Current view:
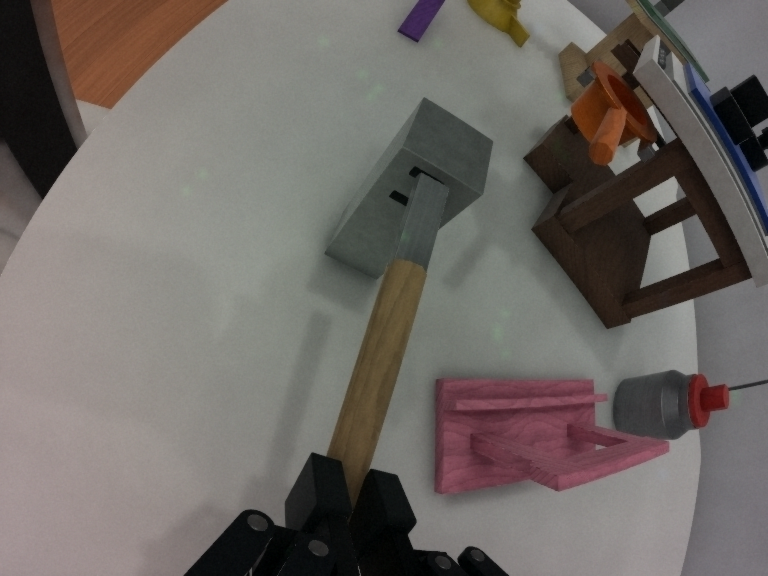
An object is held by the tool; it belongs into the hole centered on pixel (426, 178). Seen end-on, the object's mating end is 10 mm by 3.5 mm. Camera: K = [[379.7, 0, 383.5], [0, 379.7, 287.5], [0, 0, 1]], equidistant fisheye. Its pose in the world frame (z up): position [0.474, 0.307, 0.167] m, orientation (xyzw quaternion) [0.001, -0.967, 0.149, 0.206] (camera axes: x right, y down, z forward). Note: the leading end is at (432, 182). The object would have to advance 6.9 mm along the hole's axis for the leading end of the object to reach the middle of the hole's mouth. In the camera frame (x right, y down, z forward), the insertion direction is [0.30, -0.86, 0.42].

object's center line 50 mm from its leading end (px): (383, 347)
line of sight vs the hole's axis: 47.5°
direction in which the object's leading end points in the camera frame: [0.29, -0.91, 0.29]
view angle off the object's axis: 55.8°
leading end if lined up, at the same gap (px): (421, 194)
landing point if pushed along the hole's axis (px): (437, 166)

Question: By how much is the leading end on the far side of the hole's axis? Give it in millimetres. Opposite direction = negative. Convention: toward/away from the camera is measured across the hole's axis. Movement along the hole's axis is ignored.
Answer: -7.0

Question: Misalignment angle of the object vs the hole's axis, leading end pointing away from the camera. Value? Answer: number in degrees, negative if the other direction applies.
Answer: -8.1

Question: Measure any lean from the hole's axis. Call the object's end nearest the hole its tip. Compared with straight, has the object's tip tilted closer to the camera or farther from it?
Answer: Closer to the camera.

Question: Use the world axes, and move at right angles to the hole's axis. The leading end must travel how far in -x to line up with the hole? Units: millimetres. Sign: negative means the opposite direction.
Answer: 0.1

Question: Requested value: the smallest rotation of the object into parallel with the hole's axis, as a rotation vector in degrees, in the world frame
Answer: [7, -3, -4]

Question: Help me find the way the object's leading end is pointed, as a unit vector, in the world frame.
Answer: [-0.32, -0.94, 0.13]

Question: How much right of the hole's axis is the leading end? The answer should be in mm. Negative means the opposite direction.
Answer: 2.2

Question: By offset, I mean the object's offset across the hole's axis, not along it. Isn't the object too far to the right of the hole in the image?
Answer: Yes
